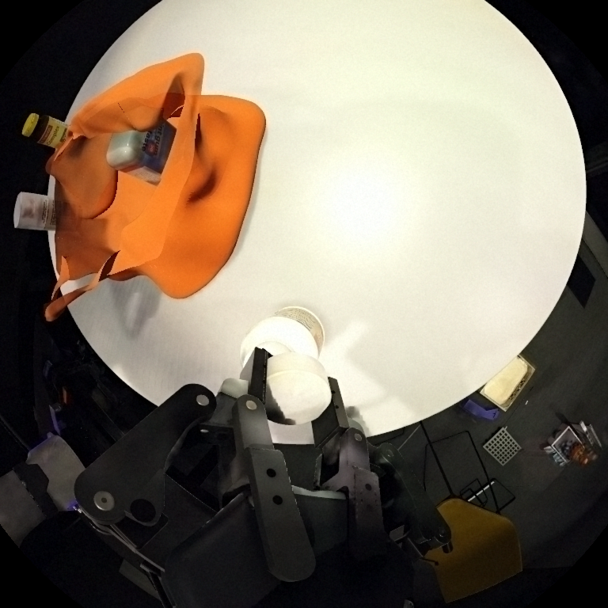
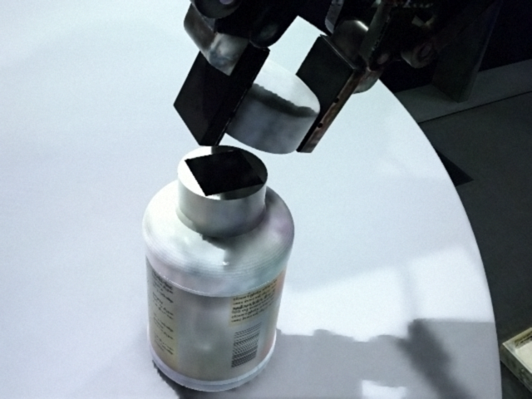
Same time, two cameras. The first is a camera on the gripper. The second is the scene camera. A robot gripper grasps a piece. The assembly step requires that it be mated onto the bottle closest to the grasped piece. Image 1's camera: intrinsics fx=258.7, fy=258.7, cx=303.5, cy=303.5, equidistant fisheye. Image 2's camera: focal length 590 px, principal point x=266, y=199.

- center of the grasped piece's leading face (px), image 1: x=291, y=381
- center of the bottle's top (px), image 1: x=267, y=370
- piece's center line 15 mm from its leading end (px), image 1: x=292, y=400
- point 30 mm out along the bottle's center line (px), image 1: x=250, y=391
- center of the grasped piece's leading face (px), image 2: x=250, y=117
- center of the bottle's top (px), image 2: x=223, y=170
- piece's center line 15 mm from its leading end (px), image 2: x=270, y=82
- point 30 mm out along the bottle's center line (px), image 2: x=228, y=94
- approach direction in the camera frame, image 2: [-0.10, 0.76, 0.64]
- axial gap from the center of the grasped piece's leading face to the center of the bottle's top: 13 mm
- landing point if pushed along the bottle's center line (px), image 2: x=247, y=147
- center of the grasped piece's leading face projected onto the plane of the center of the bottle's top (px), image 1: x=295, y=372
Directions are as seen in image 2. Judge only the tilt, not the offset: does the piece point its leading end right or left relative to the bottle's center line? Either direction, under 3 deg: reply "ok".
left
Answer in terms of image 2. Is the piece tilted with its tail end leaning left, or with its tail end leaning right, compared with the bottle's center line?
right
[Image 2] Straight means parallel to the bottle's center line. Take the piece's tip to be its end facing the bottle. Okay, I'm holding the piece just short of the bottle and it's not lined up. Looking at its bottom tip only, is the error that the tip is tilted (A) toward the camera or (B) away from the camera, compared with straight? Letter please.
A
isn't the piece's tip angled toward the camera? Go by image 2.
yes
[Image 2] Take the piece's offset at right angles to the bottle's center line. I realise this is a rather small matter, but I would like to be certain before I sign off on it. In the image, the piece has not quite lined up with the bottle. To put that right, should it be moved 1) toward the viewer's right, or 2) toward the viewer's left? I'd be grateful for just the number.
2
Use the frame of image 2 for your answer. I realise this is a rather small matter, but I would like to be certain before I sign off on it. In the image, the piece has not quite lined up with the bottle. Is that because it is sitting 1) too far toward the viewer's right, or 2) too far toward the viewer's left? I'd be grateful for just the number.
1
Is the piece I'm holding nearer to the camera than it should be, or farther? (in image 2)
It's farther than it should be.
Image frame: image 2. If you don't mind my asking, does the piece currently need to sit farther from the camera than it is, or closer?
closer
